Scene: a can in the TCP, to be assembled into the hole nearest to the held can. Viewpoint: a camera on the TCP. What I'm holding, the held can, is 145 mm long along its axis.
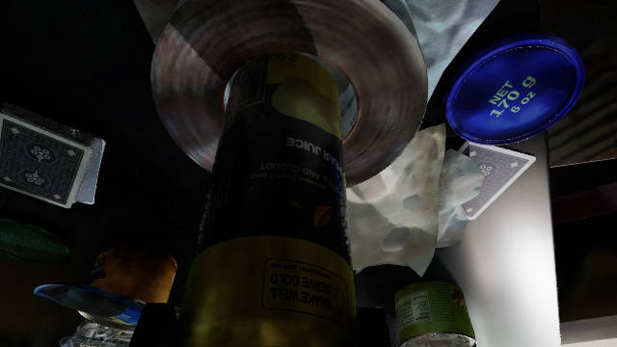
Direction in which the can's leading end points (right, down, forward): [0.00, -0.74, 0.68]

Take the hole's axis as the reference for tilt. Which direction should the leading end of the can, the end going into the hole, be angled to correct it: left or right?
right

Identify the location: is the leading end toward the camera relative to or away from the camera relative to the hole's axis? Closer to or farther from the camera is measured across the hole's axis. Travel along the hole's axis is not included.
Toward

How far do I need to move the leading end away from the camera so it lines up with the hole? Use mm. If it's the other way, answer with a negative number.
16
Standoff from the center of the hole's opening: 5 mm
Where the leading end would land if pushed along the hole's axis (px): (286, 85)
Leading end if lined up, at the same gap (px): (289, 116)
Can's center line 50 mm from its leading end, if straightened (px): (277, 157)
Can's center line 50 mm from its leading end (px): (280, 158)
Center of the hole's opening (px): (290, 110)
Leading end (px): (285, 91)
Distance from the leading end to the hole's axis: 17 mm
